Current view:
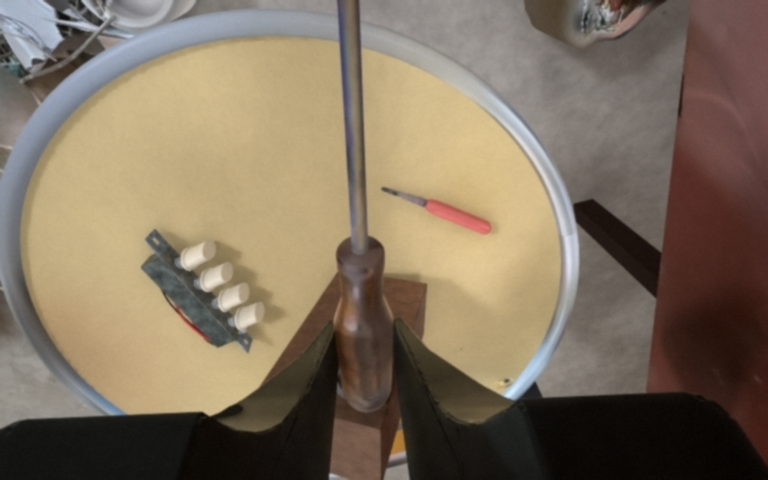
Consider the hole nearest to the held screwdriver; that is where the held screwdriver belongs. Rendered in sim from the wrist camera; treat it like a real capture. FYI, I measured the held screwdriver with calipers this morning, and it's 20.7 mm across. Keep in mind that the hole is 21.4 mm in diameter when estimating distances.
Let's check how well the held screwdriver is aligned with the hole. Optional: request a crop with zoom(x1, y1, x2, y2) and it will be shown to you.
zoom(230, 150, 560, 480)
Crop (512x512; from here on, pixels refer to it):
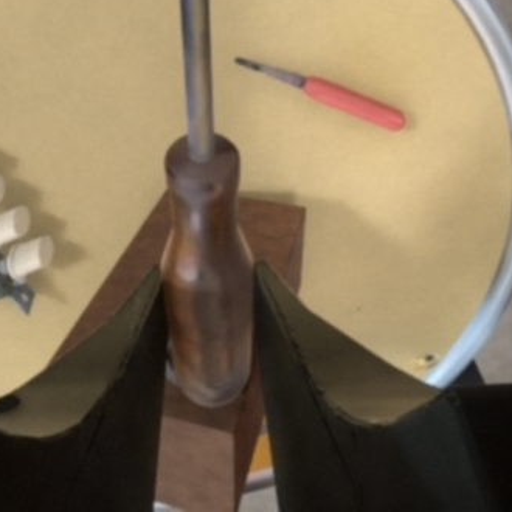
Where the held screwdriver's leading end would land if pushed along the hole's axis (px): [213, 388]

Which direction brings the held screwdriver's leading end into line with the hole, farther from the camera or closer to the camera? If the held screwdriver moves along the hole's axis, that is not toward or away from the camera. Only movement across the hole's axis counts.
Farther
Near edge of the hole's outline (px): [204, 383]
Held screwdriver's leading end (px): [212, 377]
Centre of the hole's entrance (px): [203, 353]

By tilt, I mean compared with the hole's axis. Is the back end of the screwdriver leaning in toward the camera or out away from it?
toward

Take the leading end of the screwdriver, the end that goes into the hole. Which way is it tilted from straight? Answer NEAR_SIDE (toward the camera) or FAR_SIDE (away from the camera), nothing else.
FAR_SIDE

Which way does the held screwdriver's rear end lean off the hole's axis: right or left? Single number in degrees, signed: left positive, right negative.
0.5
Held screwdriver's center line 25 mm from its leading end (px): [210, 328]
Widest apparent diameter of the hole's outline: 72 px
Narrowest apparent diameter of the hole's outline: 57 px
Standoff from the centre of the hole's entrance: 4.9 mm
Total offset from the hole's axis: 12.8 mm
